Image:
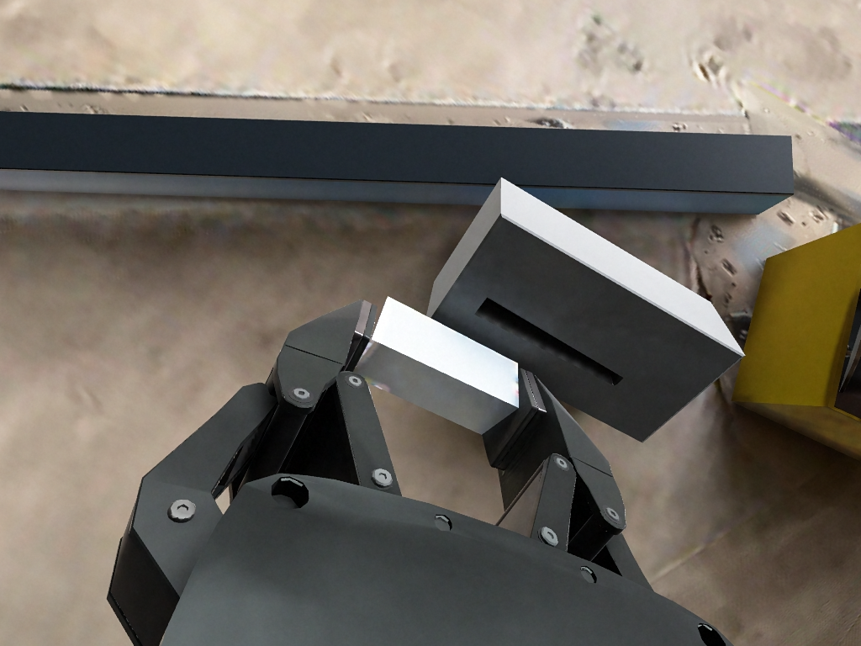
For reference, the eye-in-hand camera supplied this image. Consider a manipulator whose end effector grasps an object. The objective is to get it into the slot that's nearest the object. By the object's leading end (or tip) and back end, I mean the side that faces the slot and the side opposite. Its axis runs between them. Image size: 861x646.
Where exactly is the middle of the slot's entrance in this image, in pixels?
(553, 343)
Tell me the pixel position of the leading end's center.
(454, 331)
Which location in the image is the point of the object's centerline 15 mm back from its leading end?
(448, 365)
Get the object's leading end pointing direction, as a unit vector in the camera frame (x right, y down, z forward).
[0.15, -0.66, 0.73]
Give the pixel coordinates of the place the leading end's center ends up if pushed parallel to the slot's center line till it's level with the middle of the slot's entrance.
(455, 326)
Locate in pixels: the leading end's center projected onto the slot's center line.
(554, 348)
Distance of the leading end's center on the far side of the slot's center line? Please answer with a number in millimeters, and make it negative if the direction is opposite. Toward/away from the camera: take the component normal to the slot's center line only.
-6.8
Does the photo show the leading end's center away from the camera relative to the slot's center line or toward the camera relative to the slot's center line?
toward
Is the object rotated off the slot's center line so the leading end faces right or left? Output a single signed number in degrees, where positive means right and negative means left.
+3.2
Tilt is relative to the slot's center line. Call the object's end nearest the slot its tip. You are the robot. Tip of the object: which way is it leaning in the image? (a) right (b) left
a
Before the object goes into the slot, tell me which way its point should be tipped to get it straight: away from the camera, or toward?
Away
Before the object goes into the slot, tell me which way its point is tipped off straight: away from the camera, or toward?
Toward
